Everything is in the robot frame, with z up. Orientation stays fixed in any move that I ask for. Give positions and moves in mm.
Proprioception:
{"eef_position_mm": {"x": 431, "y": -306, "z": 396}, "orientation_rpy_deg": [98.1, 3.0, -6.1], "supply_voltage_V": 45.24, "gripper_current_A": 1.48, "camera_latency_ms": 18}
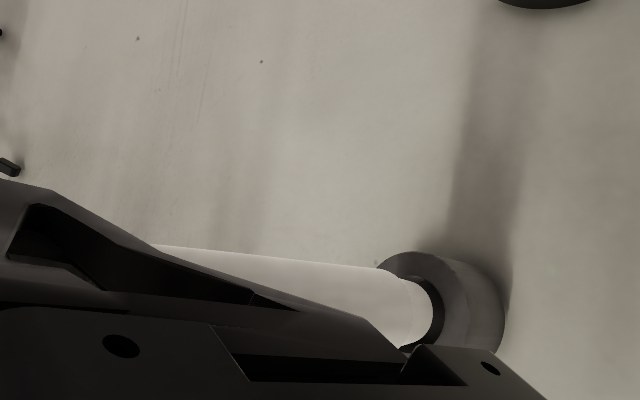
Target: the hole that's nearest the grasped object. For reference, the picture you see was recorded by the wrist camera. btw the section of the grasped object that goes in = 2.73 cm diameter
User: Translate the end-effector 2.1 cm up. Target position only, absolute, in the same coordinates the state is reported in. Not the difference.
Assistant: {"x": 431, "y": -306, "z": 417}
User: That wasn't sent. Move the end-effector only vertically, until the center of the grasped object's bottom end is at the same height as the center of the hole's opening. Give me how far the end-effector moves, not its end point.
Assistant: {"x": 0, "y": 0, "z": -14}
